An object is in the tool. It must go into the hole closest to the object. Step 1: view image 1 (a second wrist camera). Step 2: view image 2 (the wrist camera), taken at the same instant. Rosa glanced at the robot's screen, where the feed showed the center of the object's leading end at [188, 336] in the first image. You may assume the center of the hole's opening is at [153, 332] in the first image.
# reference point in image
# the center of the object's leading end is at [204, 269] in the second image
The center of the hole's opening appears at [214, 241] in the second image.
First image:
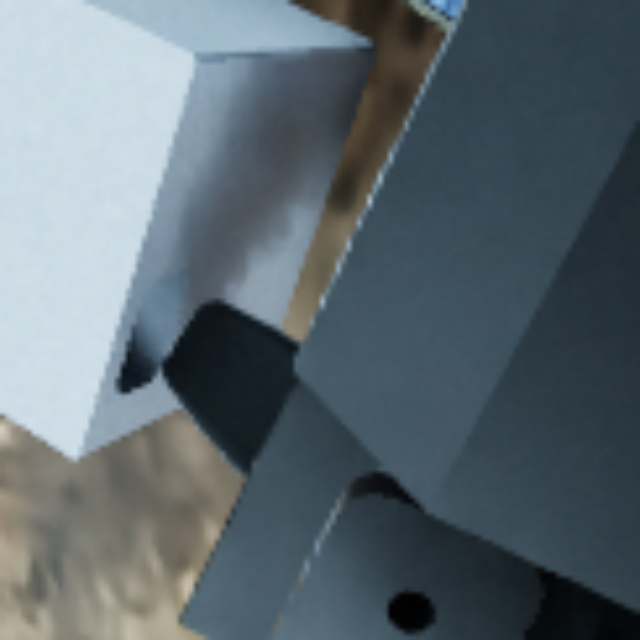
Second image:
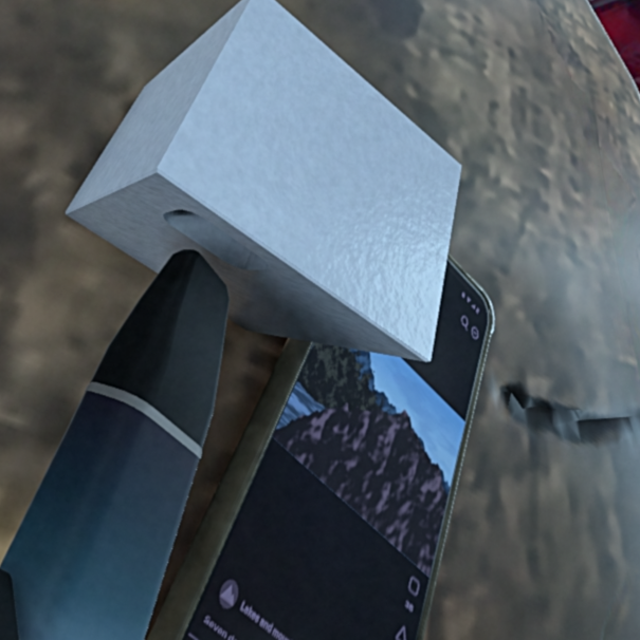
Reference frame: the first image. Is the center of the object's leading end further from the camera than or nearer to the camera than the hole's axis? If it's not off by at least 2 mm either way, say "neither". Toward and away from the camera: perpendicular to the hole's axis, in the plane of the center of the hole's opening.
neither
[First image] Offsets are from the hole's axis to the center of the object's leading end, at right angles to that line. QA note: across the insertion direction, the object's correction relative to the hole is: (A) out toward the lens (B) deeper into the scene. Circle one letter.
A
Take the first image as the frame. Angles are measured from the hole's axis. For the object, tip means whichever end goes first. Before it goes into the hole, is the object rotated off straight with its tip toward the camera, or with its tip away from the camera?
It's rotated with its tip away from the camera.
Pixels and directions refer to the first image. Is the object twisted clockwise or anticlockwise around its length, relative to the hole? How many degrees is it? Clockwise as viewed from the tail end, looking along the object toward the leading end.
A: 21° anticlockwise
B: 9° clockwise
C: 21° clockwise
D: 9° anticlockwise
C
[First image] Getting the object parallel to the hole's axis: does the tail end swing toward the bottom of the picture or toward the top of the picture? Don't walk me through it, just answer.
Up
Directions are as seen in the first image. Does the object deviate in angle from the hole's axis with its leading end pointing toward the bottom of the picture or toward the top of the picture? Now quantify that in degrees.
Up, 8°
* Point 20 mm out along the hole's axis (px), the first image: [254, 390]
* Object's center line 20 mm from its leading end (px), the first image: [274, 407]
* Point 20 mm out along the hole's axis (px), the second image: [170, 343]
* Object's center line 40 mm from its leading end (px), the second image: [105, 520]
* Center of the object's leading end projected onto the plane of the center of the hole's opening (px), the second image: [215, 245]
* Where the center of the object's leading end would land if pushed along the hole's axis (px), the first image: [163, 321]
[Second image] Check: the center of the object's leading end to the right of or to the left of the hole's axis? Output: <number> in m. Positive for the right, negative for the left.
0.000
